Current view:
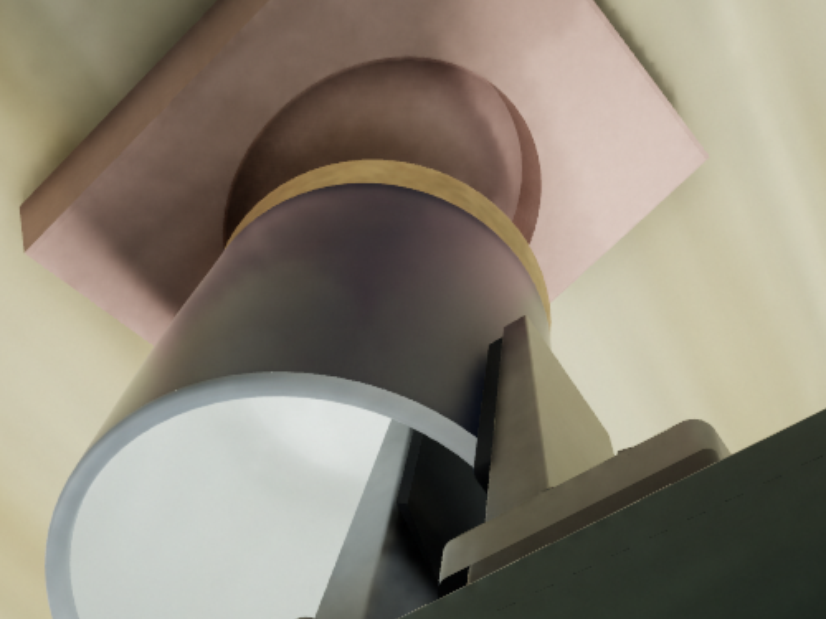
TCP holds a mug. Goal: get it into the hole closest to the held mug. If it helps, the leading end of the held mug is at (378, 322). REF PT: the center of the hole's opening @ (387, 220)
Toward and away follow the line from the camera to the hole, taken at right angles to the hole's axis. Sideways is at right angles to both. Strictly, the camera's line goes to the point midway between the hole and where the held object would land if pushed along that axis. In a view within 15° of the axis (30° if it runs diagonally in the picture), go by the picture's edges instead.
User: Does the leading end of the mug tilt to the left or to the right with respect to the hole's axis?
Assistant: right

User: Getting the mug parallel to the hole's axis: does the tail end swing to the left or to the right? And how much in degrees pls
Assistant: 17.4 degrees right

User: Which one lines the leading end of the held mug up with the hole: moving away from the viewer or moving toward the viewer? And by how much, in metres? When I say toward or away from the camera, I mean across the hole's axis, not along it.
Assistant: 0.0104 m toward

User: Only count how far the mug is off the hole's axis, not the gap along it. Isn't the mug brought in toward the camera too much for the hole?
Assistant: No

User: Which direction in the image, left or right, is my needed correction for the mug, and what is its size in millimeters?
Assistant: Right, 15.0 mm

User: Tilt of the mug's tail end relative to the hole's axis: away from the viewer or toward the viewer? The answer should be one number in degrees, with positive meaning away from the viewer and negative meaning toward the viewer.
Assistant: -18.8

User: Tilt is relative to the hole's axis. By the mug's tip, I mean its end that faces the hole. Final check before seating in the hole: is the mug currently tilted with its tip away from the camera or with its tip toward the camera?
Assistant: It is tilted with its tip 18.8° away from the camera.

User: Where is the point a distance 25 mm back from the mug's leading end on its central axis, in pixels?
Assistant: (365, 372)

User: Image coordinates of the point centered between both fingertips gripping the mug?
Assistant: (505, 413)

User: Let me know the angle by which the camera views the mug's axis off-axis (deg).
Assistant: 25.6

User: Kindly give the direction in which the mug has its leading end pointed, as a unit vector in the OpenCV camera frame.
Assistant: [0.14, -0.40, 0.90]

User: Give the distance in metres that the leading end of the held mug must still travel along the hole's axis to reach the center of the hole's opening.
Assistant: 0.0169 m

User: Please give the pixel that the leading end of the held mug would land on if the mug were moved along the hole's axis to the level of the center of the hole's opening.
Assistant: (356, 286)

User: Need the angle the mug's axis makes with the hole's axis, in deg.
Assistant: 25.4
